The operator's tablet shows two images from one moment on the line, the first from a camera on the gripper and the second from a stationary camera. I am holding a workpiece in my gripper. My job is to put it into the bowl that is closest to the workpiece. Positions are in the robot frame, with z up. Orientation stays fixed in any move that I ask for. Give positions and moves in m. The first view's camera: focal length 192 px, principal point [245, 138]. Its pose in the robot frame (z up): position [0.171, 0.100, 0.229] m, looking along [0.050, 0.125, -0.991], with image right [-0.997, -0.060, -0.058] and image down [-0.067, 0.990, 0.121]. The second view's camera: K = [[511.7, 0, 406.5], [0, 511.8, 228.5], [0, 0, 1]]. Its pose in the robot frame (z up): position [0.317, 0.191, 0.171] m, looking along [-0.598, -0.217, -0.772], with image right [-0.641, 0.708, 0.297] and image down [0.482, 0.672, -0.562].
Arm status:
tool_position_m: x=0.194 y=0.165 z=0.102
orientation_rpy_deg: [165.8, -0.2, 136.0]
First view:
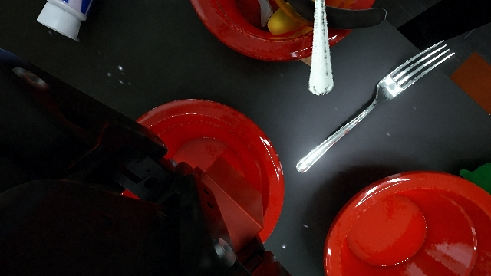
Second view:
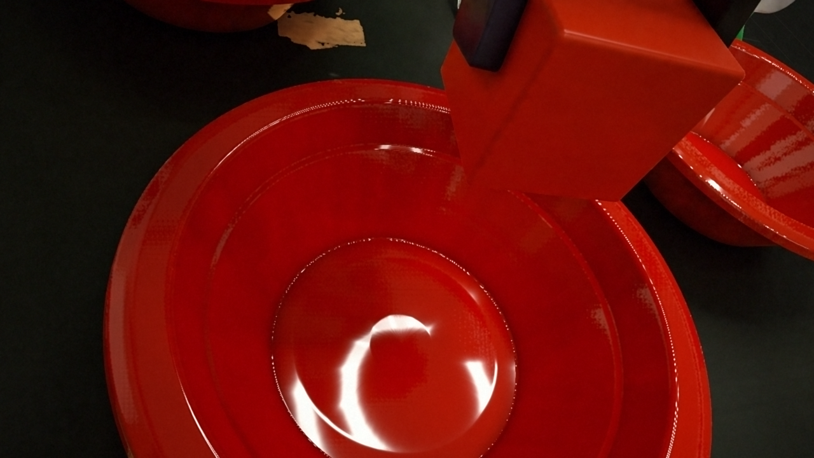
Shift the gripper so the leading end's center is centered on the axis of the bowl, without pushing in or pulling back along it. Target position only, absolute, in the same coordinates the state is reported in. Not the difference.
x=0.227 y=0.177 z=0.102
